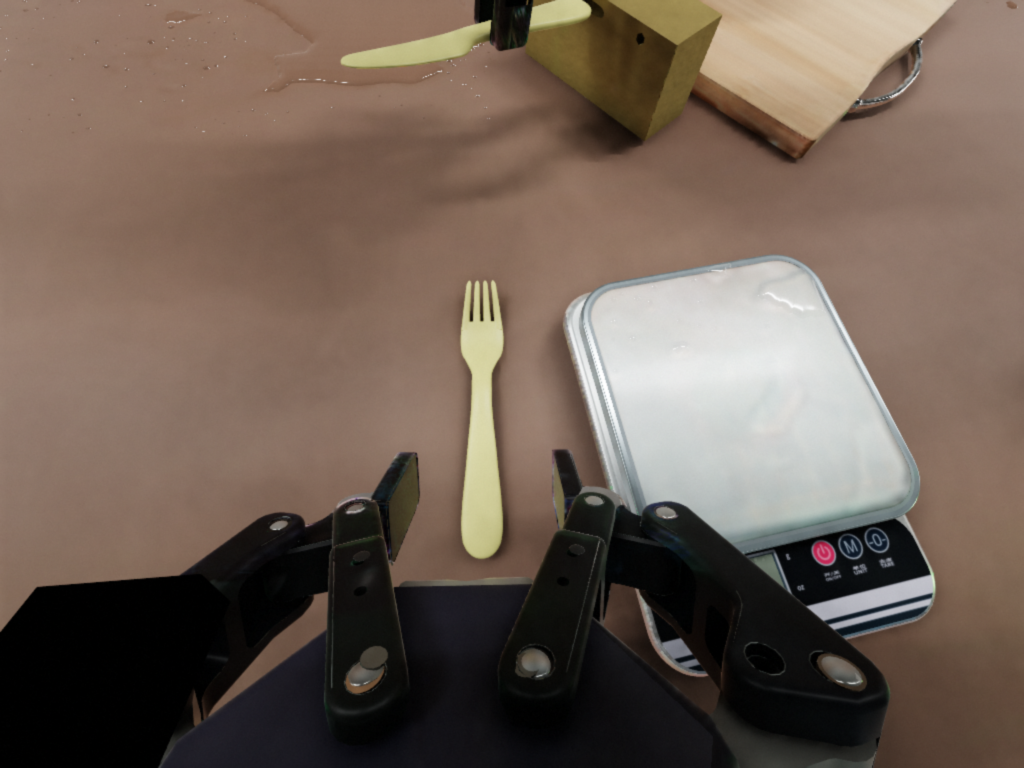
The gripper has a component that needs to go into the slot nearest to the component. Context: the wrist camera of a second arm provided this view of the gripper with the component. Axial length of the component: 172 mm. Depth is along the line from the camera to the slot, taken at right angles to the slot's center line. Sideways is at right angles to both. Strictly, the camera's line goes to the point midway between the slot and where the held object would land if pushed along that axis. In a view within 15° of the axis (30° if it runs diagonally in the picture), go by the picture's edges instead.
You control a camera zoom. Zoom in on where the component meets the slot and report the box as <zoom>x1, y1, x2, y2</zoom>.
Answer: <zoom>520, 0, 630, 110</zoom>
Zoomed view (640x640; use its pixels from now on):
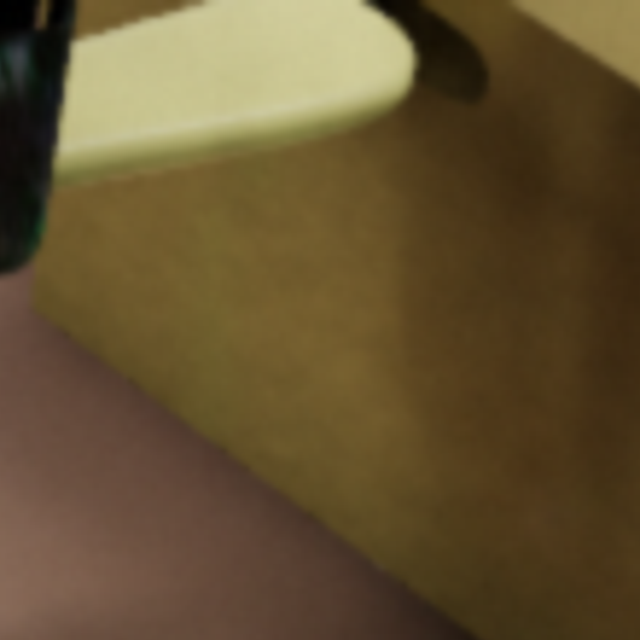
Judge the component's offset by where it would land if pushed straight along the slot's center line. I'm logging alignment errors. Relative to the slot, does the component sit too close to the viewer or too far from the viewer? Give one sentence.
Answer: It sits too close to the viewer.
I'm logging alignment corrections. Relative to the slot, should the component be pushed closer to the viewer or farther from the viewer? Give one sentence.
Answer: It should be pushed farther from the viewer.
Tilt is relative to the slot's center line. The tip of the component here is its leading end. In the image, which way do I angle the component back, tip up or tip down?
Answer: Tip up
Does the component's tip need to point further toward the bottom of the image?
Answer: No
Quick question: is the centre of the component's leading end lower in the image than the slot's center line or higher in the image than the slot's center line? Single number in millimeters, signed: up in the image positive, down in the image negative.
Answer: 1
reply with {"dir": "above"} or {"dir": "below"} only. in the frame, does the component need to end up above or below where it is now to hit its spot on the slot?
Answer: {"dir": "below"}
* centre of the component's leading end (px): x=393, y=38
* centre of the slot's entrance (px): x=413, y=38
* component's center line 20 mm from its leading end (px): x=257, y=71
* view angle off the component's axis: 49°
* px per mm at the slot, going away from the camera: 6.7
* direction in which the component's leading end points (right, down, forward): [0.82, -0.47, 0.31]
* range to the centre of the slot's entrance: 37.8 cm
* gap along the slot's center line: 4 mm
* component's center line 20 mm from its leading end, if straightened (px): x=269, y=112
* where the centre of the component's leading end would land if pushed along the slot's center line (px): x=420, y=22
